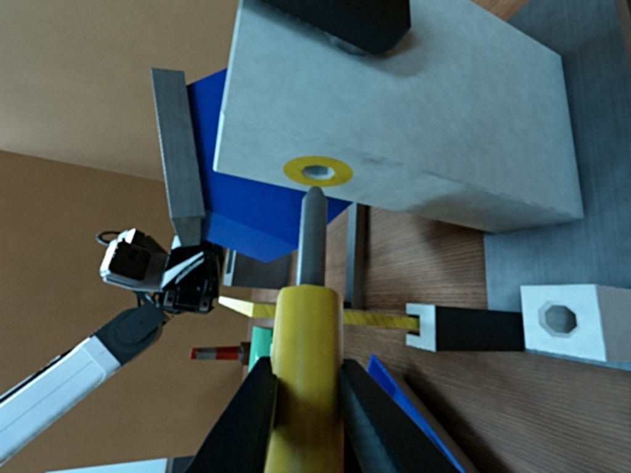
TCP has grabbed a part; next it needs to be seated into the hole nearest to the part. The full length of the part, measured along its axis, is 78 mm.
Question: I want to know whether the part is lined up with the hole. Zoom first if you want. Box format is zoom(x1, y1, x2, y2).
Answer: zoom(240, 110, 420, 290)
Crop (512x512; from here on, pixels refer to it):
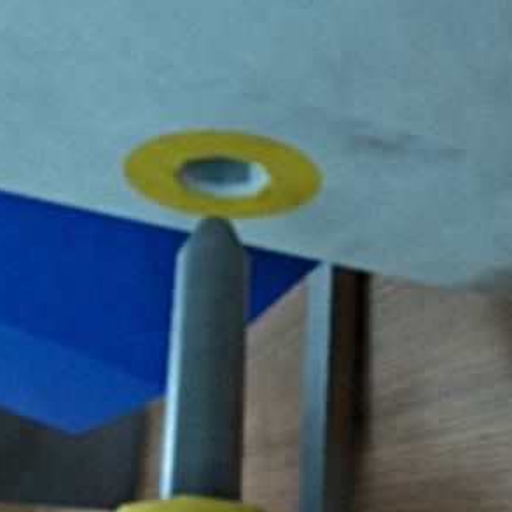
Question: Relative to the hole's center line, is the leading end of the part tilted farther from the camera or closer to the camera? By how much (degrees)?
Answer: 18° farther
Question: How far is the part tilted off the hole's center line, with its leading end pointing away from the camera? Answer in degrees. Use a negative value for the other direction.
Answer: 18
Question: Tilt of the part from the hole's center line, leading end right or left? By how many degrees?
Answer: 1° left
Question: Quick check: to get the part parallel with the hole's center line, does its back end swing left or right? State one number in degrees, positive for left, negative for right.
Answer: 1
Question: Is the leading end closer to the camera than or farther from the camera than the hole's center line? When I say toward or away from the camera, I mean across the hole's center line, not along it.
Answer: closer
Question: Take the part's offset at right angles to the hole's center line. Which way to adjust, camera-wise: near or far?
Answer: Far.
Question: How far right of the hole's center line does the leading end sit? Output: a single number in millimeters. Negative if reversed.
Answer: 0
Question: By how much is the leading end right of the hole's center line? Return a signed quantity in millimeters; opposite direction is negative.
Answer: 0
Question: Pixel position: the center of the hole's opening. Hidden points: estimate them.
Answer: x=221, y=179
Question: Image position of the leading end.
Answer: x=215, y=225
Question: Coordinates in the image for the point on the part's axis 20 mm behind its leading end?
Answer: x=207, y=376
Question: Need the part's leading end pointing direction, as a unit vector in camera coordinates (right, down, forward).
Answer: [0.04, -0.86, 0.51]
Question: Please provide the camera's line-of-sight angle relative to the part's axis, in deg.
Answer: 50
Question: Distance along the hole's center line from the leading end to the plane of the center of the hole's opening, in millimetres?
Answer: 10 mm
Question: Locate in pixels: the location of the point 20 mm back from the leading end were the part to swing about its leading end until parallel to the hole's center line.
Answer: x=202, y=395
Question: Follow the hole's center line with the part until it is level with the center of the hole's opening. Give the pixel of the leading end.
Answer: x=221, y=144
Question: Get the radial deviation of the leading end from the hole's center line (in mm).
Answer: 9
